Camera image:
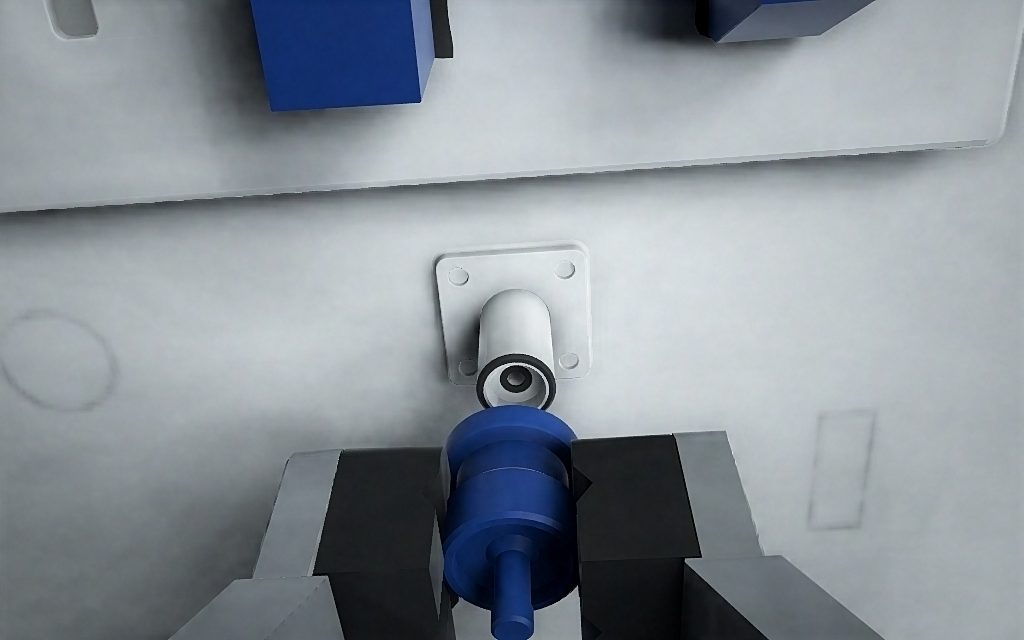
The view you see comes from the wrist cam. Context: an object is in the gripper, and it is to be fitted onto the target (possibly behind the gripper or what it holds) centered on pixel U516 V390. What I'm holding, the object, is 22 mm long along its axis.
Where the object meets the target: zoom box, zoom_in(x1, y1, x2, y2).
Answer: zoom_in(330, 260, 710, 640)
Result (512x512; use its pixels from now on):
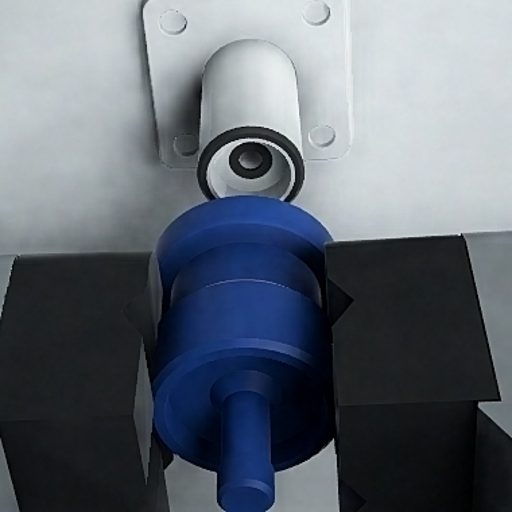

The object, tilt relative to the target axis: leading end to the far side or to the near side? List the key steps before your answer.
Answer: If it were straight, the object would be seen about 37° from end-on
It's seen about 42° from end-on
Its back end leans 42 - 37 = 5° to the far side, so its leading end points to the near side
Answer: Near side

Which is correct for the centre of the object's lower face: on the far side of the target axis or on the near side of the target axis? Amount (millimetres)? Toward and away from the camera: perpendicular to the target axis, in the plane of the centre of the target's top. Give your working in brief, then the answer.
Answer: Leading end at (246, 264), target at (251, 176)
Gap along the axis ≈ 3.2 mm
Pushed straight on, it lands at (245, 240)
Its miss has a component of 64.4 px to the far side
Scale that way ≈ 10.51 px/mm
Offset = 64.4 / 10.51 = 6.1 mm
Answer: Far side, 6.1 mm

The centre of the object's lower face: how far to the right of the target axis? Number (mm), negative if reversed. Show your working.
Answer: Leading end at (246, 264), target at (251, 176)
Gap along the axis ≈ 3.2 mm
Pushed straight on, it lands at (245, 240)
Its miss has a component of 6.2 px left
Scale that way ≈ 12.67 px/mm
Offset = 6.2 / 12.67 = 0.5 mm
Answer: -0.5
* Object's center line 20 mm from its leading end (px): (245, 474)
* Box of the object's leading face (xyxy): [152, 191, 340, 332]
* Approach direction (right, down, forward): [-0.01, -0.48, 0.88]
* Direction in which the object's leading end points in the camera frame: [0.00, -0.55, 0.84]
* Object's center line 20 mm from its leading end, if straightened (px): (247, 456)
